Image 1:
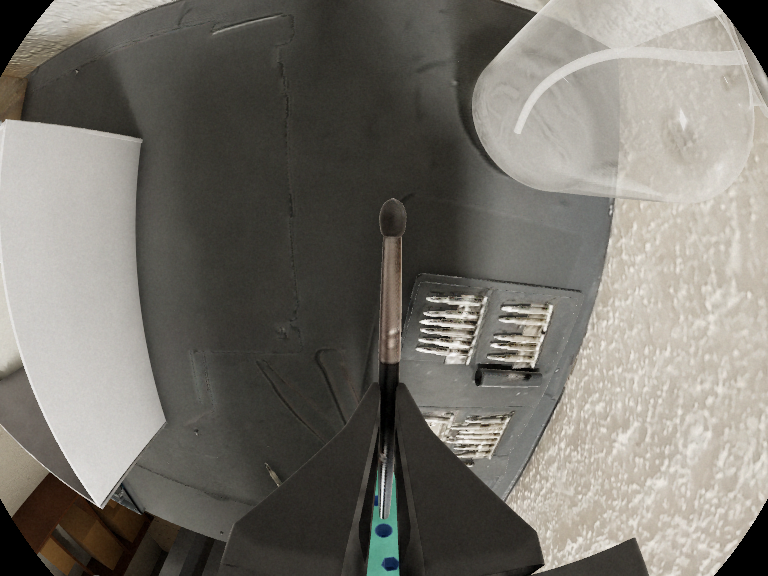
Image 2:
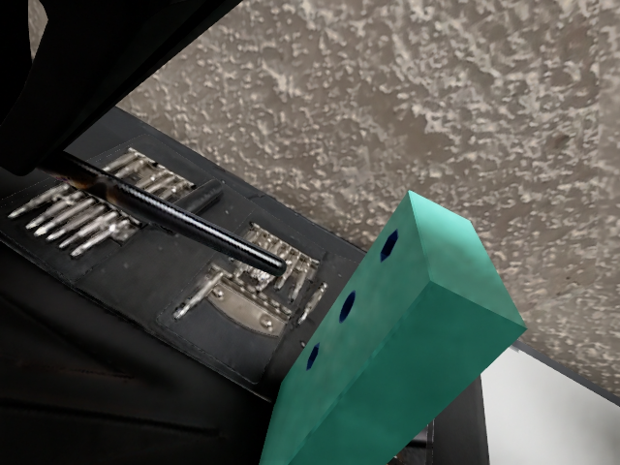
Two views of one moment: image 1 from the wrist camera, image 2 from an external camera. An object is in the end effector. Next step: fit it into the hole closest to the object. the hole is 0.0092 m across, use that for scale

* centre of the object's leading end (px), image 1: [383, 517]
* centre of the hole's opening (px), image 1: [383, 530]
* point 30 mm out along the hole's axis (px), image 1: [384, 504]
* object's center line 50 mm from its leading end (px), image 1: [386, 456]
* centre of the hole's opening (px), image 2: [347, 306]
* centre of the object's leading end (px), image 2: [286, 270]
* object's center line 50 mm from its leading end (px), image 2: [118, 192]
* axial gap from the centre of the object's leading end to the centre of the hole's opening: 20.4 mm
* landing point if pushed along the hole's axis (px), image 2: [351, 301]
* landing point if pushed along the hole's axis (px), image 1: [383, 533]
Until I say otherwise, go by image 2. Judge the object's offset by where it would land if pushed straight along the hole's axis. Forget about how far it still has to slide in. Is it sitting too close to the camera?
Yes
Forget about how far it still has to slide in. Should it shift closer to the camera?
No
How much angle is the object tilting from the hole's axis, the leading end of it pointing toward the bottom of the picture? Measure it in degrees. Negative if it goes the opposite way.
0
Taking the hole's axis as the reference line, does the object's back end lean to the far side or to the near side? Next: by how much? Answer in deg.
far side, 1°
